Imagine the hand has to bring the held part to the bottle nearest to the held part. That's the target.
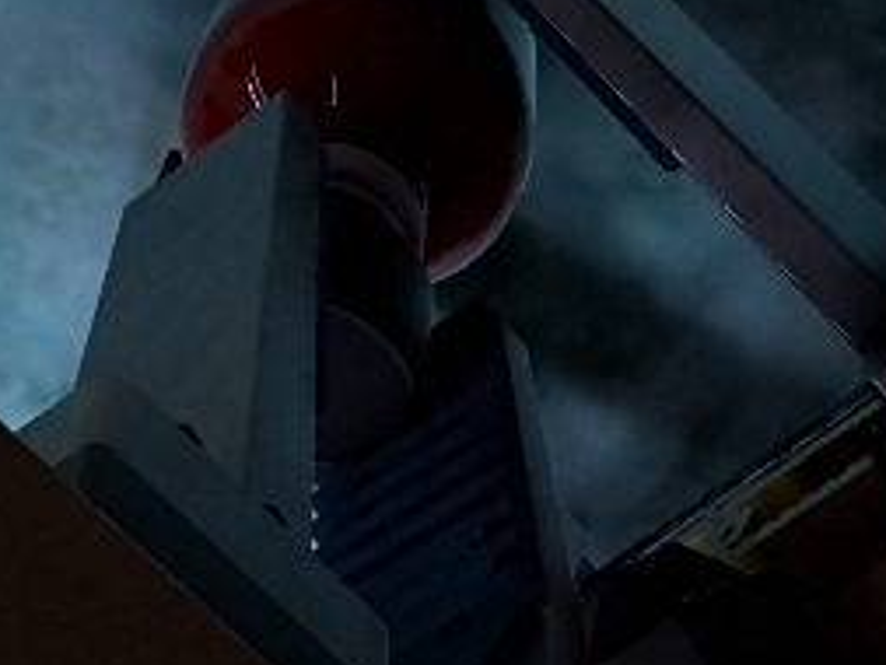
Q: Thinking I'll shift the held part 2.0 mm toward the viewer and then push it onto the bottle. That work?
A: No. Swing the held part's tail end 6 degrees toward the viewer, pivoting on its leading end. Then make that move, and guide it straight on.
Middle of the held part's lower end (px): (316, 288)
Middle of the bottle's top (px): (325, 252)
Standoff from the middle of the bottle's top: 4.3 mm
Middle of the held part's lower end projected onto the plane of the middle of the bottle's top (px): (321, 266)
